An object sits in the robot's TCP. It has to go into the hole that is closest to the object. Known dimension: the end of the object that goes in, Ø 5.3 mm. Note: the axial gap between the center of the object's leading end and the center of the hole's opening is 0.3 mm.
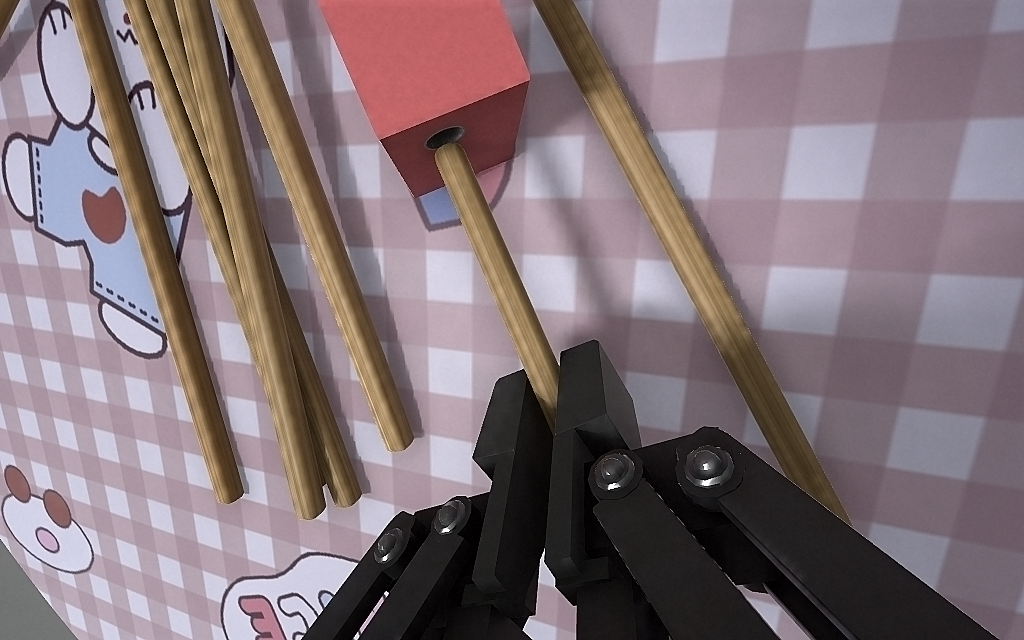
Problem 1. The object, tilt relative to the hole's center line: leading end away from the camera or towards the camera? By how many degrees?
towards, 1 deg
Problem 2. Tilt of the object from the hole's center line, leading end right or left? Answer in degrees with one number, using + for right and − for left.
0
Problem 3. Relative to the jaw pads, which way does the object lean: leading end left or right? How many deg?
0 deg
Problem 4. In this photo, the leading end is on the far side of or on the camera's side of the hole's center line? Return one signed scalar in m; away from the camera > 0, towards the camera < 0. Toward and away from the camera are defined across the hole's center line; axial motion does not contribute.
0.0033
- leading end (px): (446, 148)
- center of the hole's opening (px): (445, 138)
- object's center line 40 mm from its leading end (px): (540, 365)
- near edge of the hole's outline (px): (441, 130)
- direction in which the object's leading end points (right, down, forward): [-0.40, -0.91, -0.08]
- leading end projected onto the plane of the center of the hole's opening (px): (445, 146)
